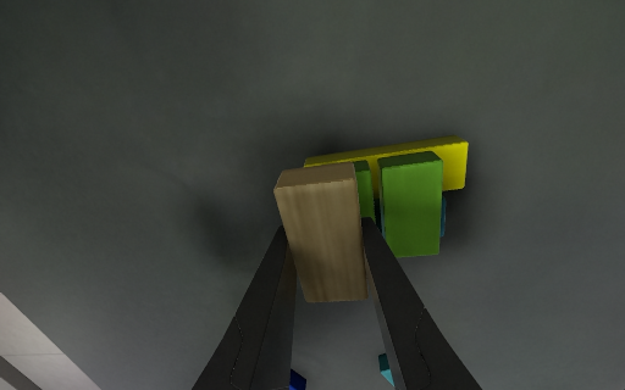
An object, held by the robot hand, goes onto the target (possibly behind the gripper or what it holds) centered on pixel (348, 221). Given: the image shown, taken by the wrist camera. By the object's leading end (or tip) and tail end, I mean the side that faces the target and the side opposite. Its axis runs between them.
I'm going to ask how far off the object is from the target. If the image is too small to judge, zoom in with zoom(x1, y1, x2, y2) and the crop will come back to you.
zoom(130, 50, 430, 350)
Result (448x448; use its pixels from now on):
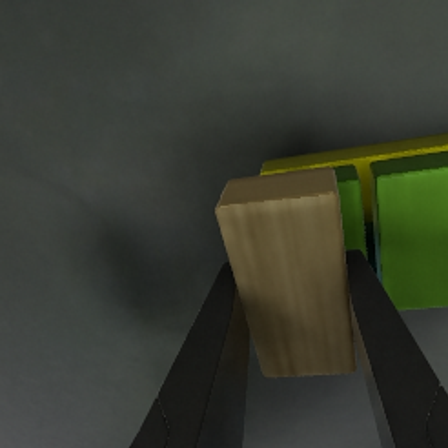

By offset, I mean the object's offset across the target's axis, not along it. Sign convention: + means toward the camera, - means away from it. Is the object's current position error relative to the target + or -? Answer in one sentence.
The error is +.

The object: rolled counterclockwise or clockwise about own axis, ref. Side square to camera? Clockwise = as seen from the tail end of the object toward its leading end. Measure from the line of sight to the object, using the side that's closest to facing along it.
counterclockwise

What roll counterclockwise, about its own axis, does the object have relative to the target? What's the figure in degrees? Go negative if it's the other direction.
0

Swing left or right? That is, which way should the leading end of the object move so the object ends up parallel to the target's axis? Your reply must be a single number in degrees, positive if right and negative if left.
1

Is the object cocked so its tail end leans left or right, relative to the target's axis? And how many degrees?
right, 1°

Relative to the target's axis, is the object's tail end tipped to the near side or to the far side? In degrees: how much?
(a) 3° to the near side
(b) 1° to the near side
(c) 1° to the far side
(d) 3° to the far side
d
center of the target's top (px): (326, 257)
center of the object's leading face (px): (295, 263)
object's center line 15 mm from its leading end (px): (294, 300)
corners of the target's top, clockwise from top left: (272, 190), (361, 178), (372, 314), (298, 320)
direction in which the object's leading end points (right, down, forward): [0.08, -0.50, 0.86]
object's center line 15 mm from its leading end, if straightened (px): (293, 298)
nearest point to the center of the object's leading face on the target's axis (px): (329, 304)
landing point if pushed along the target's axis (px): (298, 220)
